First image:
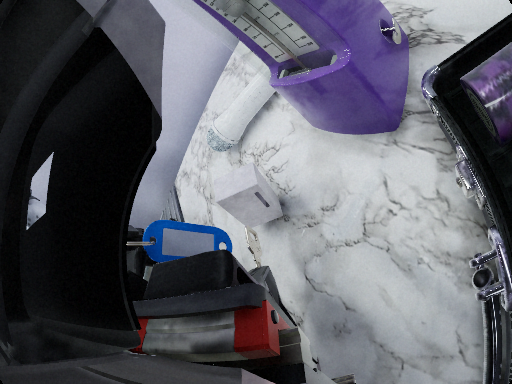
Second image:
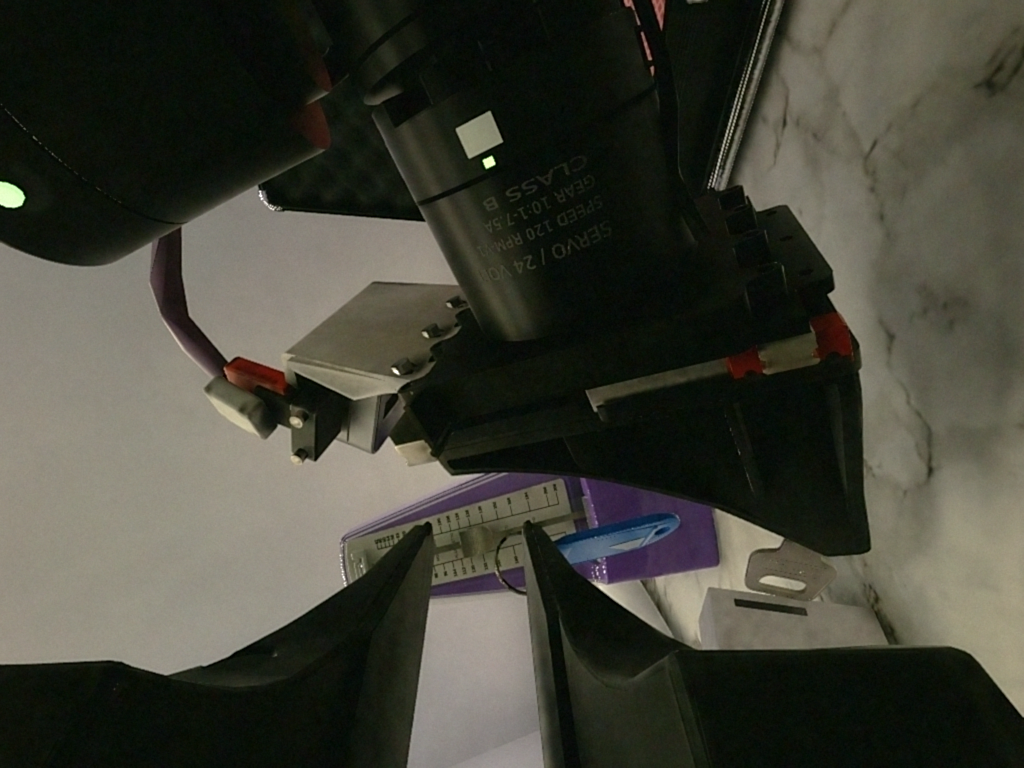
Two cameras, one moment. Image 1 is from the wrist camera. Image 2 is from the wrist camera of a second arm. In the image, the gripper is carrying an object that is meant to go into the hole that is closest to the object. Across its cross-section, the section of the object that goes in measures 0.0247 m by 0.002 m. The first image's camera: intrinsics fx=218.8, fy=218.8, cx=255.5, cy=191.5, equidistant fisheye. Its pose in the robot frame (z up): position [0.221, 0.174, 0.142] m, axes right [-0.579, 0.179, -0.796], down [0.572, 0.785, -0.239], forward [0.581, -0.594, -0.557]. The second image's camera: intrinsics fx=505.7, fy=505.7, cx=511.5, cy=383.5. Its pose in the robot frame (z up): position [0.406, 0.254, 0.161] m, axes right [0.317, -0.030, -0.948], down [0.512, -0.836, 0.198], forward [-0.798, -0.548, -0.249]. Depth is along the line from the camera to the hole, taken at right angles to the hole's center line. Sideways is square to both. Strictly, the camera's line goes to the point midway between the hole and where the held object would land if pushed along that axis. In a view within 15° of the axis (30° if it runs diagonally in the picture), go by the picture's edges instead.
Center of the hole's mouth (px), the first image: (262, 200)
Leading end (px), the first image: (250, 228)
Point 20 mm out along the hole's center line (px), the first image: (267, 220)
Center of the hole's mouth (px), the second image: (770, 607)
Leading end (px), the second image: (776, 593)
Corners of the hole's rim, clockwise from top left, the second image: (733, 598), (805, 607), (808, 616), (734, 606)
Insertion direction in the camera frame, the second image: [0.03, 0.84, 0.55]
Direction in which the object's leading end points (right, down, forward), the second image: [-0.04, 0.82, 0.57]
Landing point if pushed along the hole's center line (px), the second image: (758, 635)
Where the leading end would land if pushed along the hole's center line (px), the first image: (245, 202)
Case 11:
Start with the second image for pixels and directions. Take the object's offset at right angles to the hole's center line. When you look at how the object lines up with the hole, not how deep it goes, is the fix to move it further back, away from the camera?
Yes
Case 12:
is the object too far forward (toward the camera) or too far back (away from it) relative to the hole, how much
too far forward, 14.1 mm
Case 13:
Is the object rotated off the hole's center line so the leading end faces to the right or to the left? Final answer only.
Left
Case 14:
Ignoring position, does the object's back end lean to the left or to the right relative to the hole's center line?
Right
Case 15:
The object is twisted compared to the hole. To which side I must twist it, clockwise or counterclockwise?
Counterclockwise
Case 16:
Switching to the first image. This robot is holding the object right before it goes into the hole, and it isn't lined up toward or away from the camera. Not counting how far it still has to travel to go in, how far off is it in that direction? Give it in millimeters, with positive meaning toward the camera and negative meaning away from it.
+2.3 mm
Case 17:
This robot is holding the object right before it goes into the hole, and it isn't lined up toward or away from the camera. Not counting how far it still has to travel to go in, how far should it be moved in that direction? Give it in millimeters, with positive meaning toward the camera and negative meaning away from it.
-2.3 mm
